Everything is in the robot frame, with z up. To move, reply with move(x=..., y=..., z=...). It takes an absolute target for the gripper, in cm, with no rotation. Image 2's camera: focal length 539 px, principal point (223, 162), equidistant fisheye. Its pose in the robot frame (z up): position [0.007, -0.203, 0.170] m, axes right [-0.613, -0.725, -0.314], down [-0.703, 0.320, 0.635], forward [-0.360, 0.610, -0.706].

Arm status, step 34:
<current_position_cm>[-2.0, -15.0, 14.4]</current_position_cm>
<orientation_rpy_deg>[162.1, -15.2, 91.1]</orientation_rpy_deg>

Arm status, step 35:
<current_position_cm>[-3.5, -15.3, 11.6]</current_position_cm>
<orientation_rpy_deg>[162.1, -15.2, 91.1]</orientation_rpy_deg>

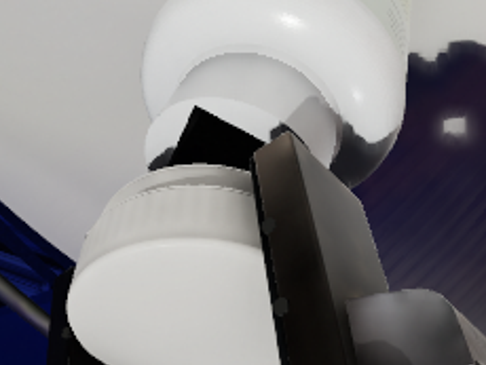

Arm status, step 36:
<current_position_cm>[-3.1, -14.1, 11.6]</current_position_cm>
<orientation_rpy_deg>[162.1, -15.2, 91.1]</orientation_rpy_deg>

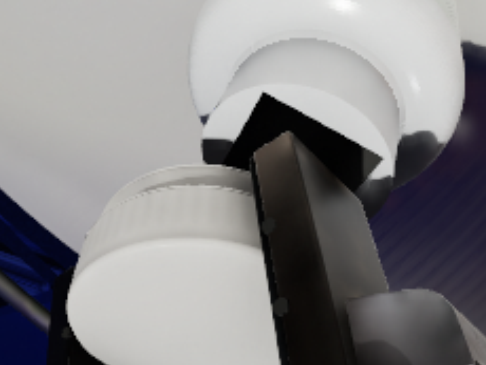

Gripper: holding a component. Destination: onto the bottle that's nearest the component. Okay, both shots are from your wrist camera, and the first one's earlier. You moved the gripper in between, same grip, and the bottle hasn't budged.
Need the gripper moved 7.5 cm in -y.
move(x=-3.1, y=-21.6, z=11.6)
